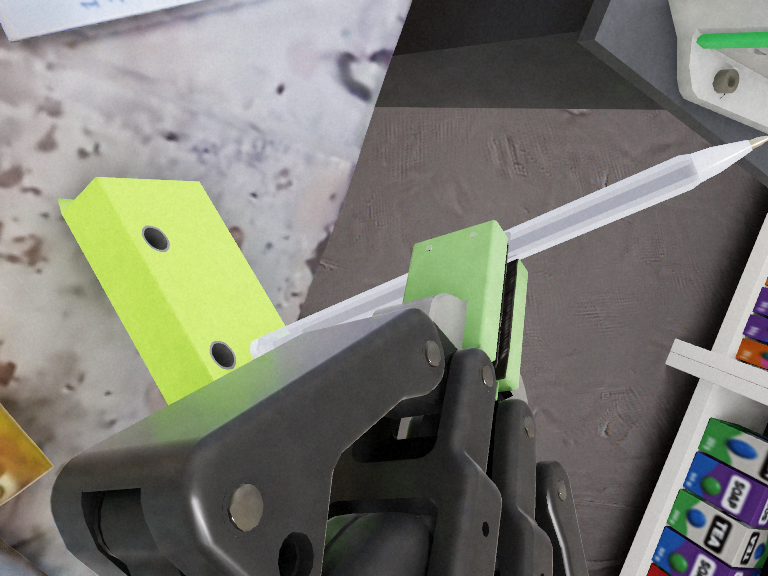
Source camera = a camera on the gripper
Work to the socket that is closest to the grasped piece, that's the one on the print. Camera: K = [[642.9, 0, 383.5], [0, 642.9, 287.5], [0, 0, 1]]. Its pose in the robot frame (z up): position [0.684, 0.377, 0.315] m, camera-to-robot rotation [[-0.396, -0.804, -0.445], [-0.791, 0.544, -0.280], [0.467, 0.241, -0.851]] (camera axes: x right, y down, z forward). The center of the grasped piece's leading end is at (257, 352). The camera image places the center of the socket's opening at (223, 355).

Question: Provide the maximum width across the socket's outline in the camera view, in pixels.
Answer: 28
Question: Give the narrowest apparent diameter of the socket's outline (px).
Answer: 18
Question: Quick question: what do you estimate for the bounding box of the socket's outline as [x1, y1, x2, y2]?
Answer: [211, 343, 233, 367]
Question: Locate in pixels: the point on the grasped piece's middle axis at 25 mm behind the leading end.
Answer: (324, 324)
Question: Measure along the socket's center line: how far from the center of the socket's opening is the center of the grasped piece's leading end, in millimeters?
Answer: 13.6 mm
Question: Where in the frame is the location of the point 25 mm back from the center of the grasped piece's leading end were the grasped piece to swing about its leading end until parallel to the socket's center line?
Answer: (316, 309)
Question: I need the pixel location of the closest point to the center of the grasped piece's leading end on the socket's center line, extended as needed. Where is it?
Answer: (252, 333)
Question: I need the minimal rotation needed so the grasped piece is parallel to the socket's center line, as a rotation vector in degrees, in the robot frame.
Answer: [4, 7, 7]
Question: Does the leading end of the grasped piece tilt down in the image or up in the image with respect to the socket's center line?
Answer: up
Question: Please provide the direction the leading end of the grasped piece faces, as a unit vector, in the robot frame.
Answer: [-0.14, 0.74, -0.66]
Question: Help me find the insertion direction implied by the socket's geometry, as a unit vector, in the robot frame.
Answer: [-0.31, 0.76, -0.57]
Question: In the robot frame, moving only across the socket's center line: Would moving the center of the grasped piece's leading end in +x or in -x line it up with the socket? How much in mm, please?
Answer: 4.0 mm +x
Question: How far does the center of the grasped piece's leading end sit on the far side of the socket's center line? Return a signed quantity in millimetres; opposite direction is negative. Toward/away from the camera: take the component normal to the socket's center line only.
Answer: -3.7
